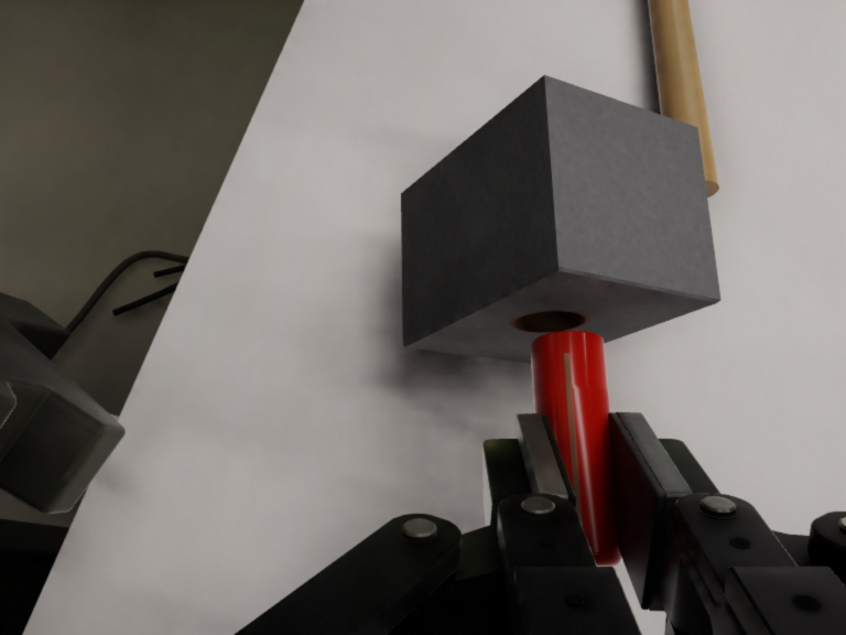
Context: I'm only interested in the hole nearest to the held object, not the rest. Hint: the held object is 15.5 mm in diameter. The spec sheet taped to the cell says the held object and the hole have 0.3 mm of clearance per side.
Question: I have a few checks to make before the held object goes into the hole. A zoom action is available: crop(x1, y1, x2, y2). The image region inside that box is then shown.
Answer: crop(330, 200, 710, 580)
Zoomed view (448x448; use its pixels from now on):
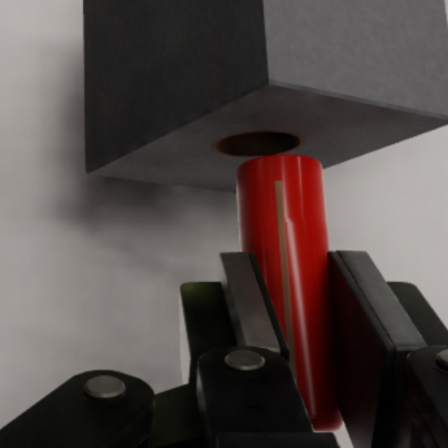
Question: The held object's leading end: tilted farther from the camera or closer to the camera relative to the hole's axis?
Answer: farther
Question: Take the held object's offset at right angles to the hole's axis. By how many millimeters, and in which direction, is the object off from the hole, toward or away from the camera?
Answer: 7 mm toward the camera
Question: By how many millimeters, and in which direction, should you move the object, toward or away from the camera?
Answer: 7 mm away from the camera
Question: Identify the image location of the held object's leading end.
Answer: (278, 168)
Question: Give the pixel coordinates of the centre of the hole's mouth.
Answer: (257, 144)
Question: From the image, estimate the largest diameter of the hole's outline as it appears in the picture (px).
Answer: 85
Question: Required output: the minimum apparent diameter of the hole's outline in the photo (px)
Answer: 24
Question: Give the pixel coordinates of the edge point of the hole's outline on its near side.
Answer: (256, 131)
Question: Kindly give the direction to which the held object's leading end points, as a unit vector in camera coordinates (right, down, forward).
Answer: [-0.01, -0.93, 0.36]
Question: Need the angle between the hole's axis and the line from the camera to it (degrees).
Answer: 73
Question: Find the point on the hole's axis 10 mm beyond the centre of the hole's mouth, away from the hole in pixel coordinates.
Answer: (261, 195)
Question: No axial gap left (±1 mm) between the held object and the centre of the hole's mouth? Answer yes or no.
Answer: no
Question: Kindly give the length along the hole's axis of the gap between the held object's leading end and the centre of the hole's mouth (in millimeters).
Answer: 7
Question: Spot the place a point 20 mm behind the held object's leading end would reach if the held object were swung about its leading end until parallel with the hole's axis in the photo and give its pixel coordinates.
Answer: (286, 278)
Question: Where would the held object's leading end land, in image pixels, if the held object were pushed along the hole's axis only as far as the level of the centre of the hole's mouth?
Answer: (275, 131)
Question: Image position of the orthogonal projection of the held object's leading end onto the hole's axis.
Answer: (260, 179)
